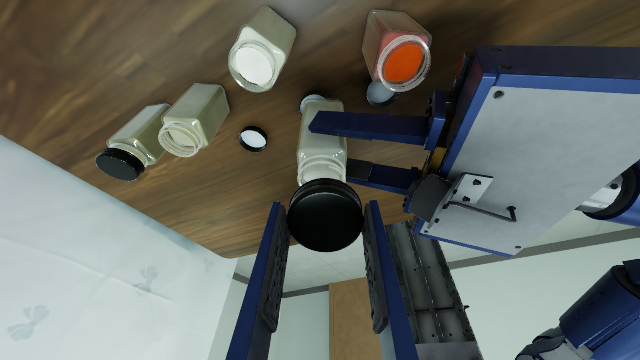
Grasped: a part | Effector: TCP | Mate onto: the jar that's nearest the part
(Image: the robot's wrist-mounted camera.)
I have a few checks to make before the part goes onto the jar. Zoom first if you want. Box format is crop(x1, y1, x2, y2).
crop(230, 80, 430, 280)
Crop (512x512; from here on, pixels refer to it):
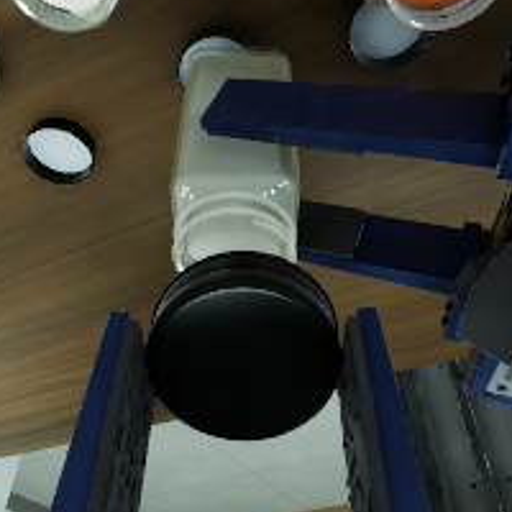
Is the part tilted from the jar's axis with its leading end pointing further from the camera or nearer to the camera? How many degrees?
further, 23°
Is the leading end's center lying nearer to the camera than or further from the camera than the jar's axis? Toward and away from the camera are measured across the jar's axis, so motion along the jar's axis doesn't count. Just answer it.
nearer
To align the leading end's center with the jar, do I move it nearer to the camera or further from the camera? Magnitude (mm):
further, 22.4 mm
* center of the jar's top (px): x=234, y=268
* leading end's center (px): x=244, y=334
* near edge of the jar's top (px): x=234, y=225
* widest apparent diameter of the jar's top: 119 px
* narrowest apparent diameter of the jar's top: 79 px
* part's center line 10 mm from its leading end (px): x=243, y=360
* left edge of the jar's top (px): x=174, y=267
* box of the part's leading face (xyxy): [151, 250, 337, 407]
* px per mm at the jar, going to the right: 3.3
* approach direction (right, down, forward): [0.02, -0.73, 0.68]
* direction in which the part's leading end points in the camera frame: [0.04, -0.41, 0.91]
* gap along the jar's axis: 39.4 mm
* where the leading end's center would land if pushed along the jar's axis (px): x=244, y=214
